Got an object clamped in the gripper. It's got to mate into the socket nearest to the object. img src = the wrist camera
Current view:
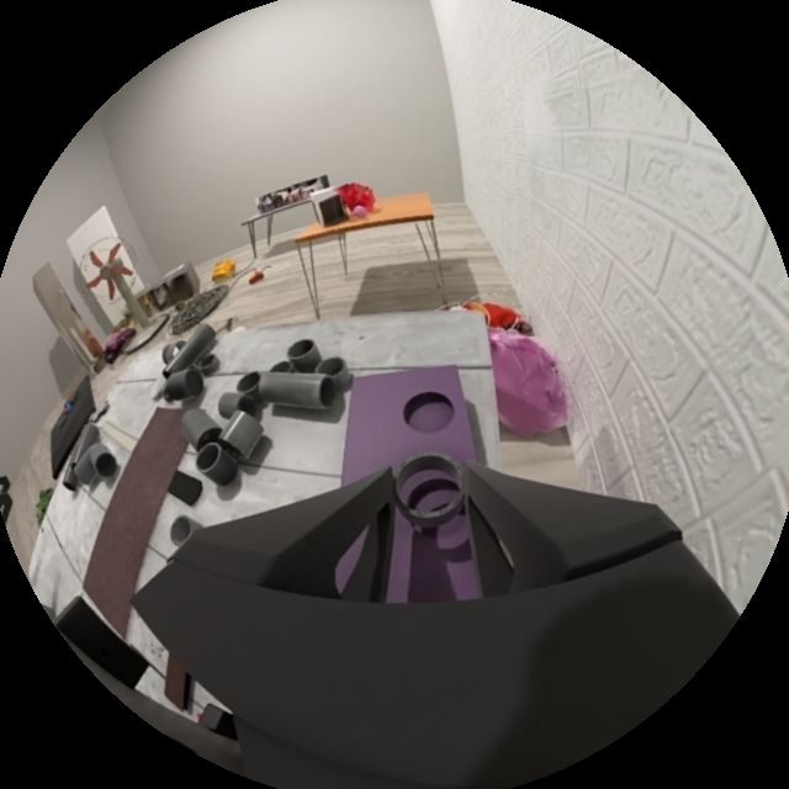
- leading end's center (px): (429, 495)
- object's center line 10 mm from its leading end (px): (428, 483)
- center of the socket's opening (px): (437, 506)
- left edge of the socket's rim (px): (405, 511)
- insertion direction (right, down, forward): [0.17, 0.66, 0.73]

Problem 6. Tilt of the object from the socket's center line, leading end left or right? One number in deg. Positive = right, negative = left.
-1
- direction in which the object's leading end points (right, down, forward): [0.16, 0.71, 0.68]
